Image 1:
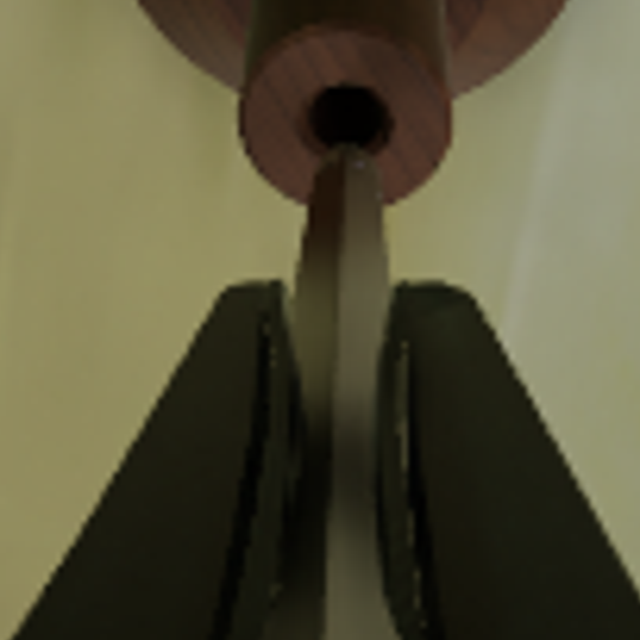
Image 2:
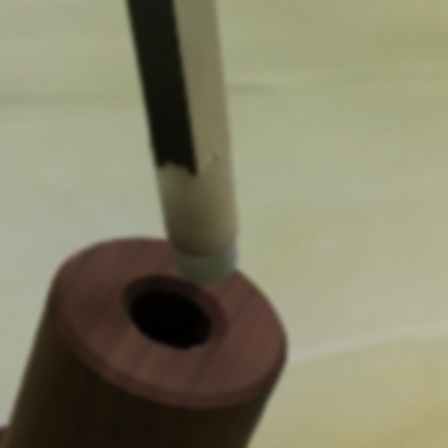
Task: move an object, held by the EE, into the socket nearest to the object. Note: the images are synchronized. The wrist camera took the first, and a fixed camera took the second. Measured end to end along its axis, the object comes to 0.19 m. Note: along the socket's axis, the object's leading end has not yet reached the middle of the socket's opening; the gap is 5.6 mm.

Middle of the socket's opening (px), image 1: (345, 123)
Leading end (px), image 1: (347, 173)
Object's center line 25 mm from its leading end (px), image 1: (346, 203)
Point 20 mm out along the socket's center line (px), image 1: (342, 230)
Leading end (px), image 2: (207, 262)
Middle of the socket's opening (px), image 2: (174, 311)
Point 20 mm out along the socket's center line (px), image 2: (231, 160)
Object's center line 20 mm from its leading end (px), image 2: (189, 141)
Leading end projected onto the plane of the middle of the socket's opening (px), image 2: (192, 302)
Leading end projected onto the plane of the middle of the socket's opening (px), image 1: (348, 144)
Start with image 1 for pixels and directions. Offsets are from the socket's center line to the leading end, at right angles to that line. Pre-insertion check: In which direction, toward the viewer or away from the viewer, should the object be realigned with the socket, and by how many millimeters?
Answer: Toward the viewer, 3 mm
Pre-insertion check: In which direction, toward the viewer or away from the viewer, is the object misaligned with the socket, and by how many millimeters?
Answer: Away from the viewer, 3 mm
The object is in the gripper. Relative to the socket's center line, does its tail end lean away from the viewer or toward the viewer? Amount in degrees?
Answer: 28 degrees toward
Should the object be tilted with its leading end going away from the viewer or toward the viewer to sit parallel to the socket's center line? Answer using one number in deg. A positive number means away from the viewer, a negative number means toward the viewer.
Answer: -28
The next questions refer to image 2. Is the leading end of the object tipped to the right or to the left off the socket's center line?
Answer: Right
